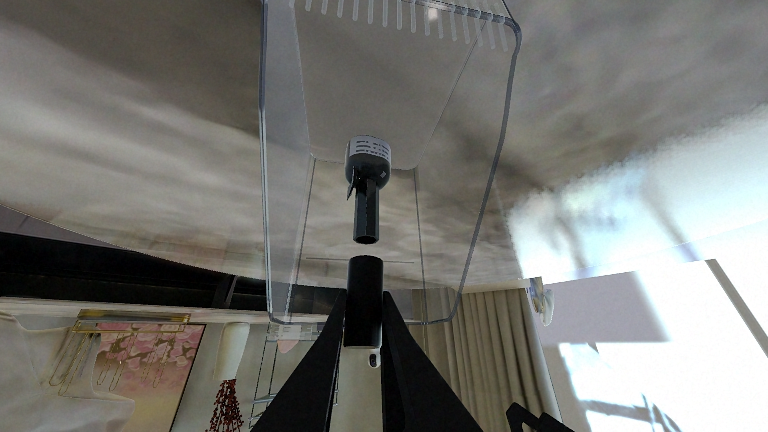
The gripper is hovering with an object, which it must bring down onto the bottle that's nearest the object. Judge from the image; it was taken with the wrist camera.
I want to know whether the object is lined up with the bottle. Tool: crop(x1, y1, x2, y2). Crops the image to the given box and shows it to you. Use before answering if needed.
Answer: crop(290, 230, 450, 390)
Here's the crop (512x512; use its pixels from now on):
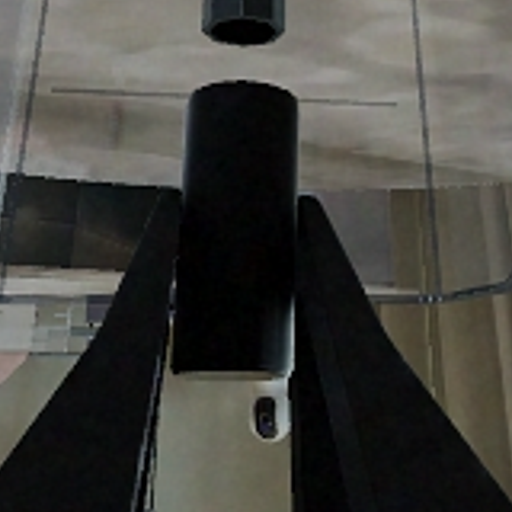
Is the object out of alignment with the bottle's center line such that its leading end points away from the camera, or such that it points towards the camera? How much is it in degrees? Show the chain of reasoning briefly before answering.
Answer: If it were straight, the object would be seen about 73° from end-on
It's seen about 67° from end-on
Its rear end leans 73 - 67 = 6° towards the camera, so its leading end points away from the camera
So: away, 6°
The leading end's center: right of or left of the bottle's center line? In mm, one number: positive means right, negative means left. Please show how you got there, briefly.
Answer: Leading end at [243, 103], bottle at [243, 32]
Gap along the axis ≈ 14.1 mm
Pushed straight on, it lands at [244, 31]
Its miss has a component of 1.5 px right
Scale that way ≈ 5.23 px/mm
Offset = 1.5 / 5.23 = 0.3 mm
So: +0.3
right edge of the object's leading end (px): [299, 105]
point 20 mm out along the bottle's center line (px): [240, 135]
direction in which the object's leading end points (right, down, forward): [0.00, -0.83, 0.55]
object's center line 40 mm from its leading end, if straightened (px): [237, 349]
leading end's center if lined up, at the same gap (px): [241, 104]
